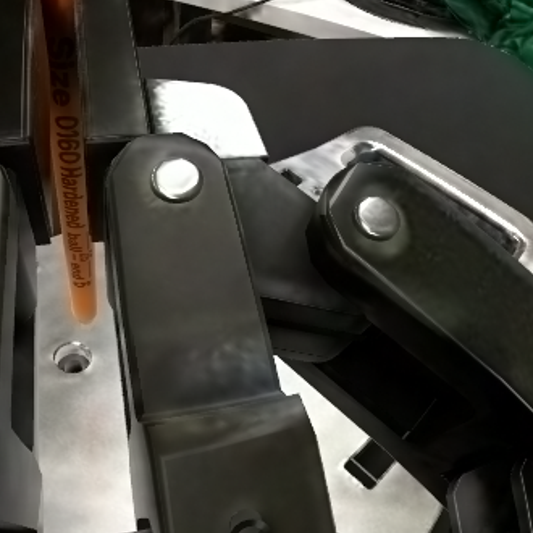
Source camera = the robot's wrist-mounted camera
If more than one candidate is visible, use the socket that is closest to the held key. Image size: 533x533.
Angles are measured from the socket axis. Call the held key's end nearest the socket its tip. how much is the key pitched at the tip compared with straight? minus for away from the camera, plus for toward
-14°
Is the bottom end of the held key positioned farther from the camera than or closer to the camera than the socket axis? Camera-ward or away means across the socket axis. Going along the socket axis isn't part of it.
Farther
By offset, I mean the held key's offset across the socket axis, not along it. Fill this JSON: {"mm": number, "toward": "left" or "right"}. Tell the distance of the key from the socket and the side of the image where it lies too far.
{"mm": 5.5, "toward": "right"}
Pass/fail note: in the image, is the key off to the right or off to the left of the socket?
Off to the right
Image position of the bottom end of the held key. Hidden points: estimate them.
[86, 324]
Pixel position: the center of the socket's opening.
[72, 357]
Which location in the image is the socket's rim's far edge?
[71, 343]
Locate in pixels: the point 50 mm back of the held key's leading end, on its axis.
[78, 244]
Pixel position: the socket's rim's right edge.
[90, 355]
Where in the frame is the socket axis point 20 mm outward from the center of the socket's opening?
[68, 321]
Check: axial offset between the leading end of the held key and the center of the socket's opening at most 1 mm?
No
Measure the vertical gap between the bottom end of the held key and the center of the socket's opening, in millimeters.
15.7 mm
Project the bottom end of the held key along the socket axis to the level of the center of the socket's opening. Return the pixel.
[88, 352]
